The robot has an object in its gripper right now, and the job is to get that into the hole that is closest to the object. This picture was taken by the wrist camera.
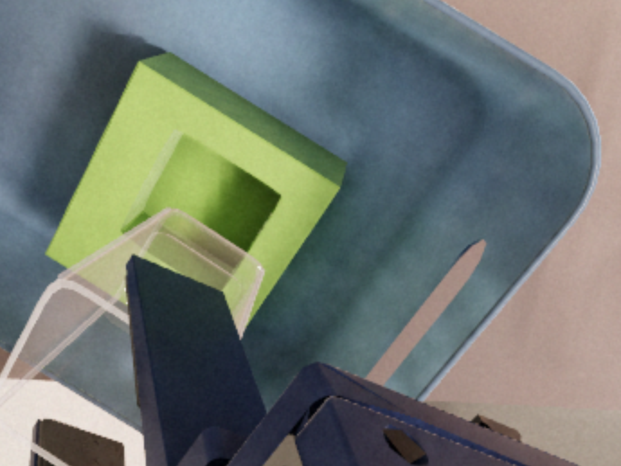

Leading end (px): (190, 280)
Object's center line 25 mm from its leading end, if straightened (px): (172, 306)
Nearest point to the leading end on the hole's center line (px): (192, 220)
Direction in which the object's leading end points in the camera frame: [0.26, -0.38, 0.89]
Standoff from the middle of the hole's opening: 7.4 mm
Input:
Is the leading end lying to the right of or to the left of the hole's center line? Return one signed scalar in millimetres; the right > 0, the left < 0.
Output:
-0.6
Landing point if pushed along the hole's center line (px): (195, 273)
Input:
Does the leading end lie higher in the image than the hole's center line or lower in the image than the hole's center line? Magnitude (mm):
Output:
21.7 mm lower
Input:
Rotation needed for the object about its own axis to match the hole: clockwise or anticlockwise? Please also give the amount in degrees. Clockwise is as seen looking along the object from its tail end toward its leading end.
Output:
1° anticlockwise
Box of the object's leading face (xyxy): [116, 200, 270, 354]
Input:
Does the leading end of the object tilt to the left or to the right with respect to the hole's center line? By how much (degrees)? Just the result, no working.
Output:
1° right
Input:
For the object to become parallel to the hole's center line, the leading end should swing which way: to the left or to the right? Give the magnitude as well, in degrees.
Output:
1° left
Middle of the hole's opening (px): (197, 215)
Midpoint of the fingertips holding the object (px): (124, 365)
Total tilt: 1°
